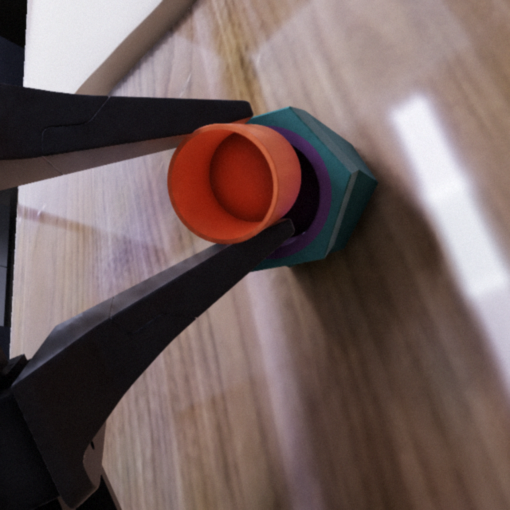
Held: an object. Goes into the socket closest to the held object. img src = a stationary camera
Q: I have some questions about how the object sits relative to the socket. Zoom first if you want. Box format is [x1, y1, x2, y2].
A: [110, 20, 400, 310]
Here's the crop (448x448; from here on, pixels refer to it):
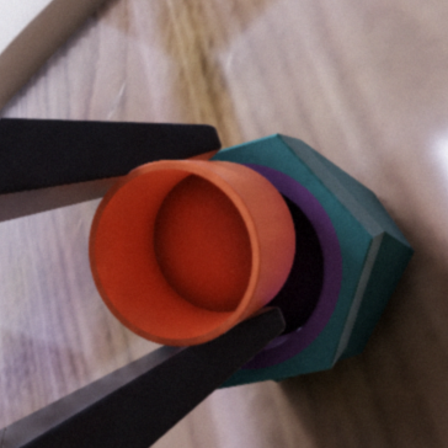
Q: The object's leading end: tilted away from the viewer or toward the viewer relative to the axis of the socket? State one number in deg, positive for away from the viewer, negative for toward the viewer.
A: -2.0
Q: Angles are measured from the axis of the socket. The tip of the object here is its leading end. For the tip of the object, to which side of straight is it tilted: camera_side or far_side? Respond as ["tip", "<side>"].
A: ["tip", "camera_side"]
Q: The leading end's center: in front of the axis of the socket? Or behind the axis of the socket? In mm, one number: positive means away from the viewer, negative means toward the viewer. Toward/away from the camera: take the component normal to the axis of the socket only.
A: 1.1
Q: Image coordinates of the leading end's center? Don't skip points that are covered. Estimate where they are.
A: [221, 240]
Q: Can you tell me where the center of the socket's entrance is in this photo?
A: [239, 269]
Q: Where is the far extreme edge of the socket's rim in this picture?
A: [163, 292]
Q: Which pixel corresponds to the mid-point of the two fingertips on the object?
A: [240, 220]
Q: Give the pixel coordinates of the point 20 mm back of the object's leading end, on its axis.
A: [182, 252]
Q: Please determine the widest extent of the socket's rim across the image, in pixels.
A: 172 px
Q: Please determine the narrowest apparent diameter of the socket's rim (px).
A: 163 px
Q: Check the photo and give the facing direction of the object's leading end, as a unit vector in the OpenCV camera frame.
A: [0.31, -0.24, 0.92]
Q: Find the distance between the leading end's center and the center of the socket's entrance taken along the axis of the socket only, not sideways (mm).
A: 1.6 mm
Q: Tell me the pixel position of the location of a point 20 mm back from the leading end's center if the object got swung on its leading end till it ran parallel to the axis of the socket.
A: [185, 249]
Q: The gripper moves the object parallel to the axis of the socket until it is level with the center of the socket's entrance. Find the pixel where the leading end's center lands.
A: [224, 240]
